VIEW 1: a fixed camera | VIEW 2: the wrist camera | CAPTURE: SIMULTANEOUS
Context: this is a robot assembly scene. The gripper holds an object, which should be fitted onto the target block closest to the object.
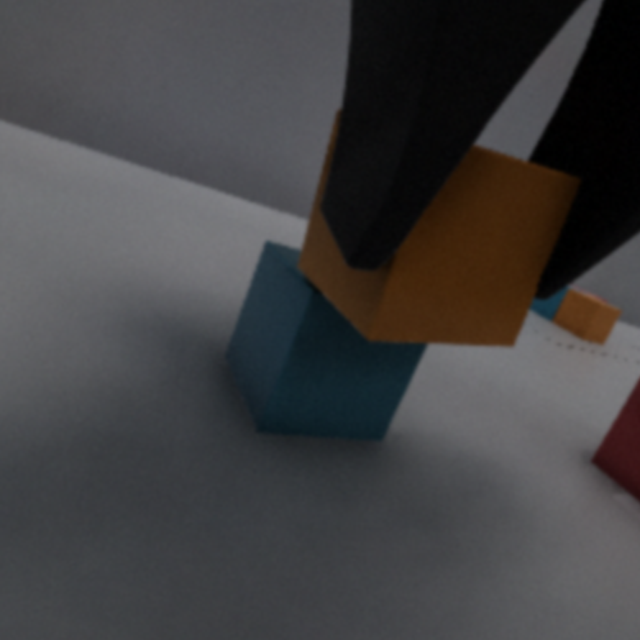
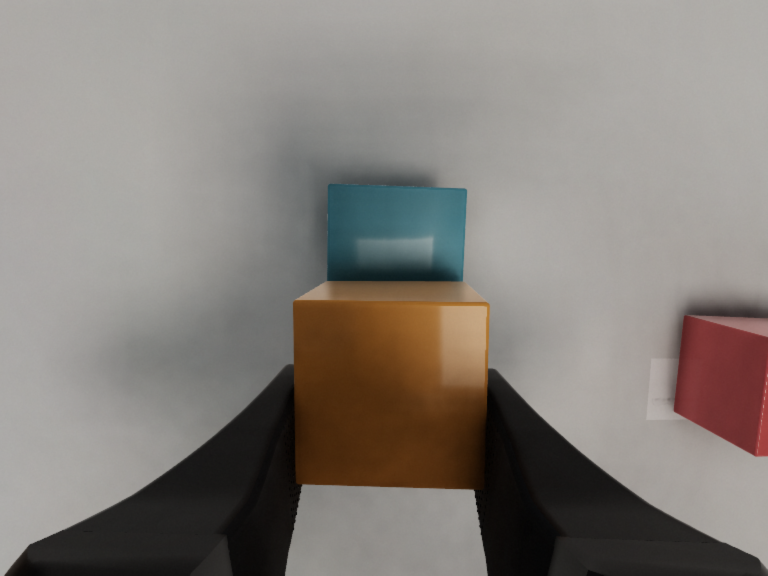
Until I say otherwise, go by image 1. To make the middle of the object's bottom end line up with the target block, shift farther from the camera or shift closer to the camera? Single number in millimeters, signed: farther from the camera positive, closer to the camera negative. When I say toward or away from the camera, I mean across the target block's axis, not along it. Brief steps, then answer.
Leading end at x=399, y=305, target block at x=349, y=278
Gap along the axis ≈ 3.6 mm
Pushed straight on, it lands at x=393, y=318
Its miss has a component of 18.9 px closer to the camera
Scale that way ≈ 0.85 px/mm
Offset = 18.9 / 0.85 = 22.2 mm
Answer: +22.2
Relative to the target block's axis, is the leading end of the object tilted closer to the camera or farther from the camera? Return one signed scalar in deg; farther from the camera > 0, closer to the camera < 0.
+5
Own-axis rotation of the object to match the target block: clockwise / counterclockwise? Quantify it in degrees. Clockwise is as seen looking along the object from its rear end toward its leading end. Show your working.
Across its leading end, its midline runs from x=326, y=299 to x=461, y=311
Matched to the target block, that would run from x=325, y=298 to x=462, y=311
So it's rolled about 1° counterclockwise
Answer: Clockwise, 1°
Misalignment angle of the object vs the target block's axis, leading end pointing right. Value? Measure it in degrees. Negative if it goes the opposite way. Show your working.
Leading end at x=399, y=305
20 mm back along its center line: x=425, y=227
If it were straight, that would be at x=433, y=229
The difference has a component of 8.8 px left
At about 4.31 px/mm, that's 8.8 / 4.31 = 2.0 mm
Its rear end leans asin(2.0 / 20) = 6° that way, so its leading end points right
Answer: +6
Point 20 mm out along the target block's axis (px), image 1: x=375, y=214
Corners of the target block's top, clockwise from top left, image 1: x=264, y=238, x=374, y=270, x=440, y=322, x=312, y=290
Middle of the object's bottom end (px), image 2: x=394, y=349
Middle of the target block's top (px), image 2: x=396, y=255
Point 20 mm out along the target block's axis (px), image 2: x=405, y=259
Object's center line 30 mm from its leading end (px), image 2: x=390, y=382
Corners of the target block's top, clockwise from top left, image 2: x=327, y=182, x=468, y=187, x=462, y=325, x=325, y=323
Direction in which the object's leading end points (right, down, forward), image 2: [0.05, -0.12, 0.99]
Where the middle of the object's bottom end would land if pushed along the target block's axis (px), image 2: x=393, y=346
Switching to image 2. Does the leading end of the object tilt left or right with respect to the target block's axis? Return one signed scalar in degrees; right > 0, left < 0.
+8
